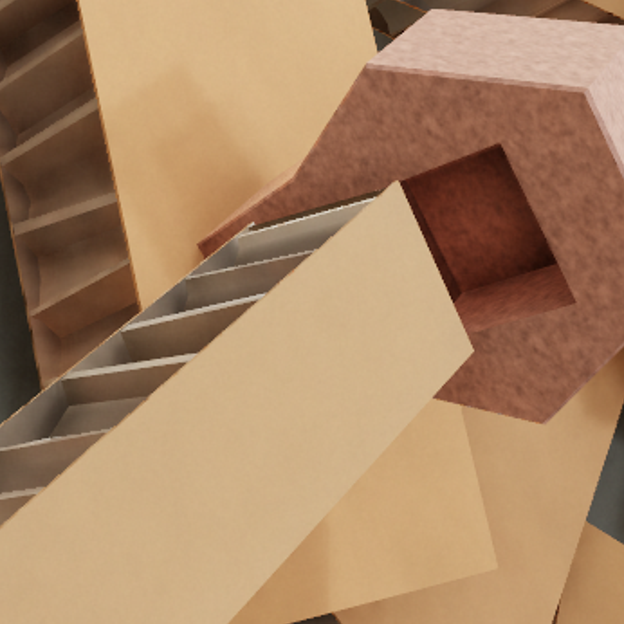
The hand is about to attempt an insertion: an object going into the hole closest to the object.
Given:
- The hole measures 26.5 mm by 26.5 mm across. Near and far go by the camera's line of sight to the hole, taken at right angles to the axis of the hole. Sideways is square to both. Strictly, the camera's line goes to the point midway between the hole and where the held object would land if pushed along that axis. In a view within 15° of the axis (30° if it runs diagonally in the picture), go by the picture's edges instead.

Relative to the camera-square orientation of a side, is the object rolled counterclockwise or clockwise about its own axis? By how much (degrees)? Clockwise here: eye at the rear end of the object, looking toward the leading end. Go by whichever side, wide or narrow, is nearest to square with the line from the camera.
Clockwise, 25°

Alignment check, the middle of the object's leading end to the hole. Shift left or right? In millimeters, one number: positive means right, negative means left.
7.5

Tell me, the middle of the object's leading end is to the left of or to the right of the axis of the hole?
Left

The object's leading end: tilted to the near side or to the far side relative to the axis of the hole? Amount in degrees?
Near side, 7°

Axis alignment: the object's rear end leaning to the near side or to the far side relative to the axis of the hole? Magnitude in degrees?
Far side, 7°

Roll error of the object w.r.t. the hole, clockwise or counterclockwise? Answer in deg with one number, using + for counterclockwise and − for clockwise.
-3

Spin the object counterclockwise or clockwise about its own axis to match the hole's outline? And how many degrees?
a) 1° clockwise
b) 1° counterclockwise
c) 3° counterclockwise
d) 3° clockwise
c

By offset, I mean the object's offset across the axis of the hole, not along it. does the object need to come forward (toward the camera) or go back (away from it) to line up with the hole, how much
back, 0.7 mm

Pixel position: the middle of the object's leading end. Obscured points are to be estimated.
(358, 284)

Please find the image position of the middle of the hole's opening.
(457, 251)

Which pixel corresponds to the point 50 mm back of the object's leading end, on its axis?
(149, 480)

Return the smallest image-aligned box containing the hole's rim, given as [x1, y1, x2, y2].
[344, 142, 576, 348]

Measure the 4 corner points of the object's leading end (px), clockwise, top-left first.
(250, 222), (398, 180), (474, 351), (323, 375)

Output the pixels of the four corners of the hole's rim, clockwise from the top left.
(344, 202), (500, 142), (576, 303), (418, 348)

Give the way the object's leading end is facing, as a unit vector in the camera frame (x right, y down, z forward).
[0.63, -0.51, 0.59]

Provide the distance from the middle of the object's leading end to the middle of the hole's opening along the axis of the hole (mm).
24.1 mm

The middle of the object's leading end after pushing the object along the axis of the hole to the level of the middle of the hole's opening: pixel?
(420, 216)

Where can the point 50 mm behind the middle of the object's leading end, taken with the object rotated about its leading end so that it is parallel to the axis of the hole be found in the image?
(188, 471)

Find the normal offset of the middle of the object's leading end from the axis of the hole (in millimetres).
7.6 mm
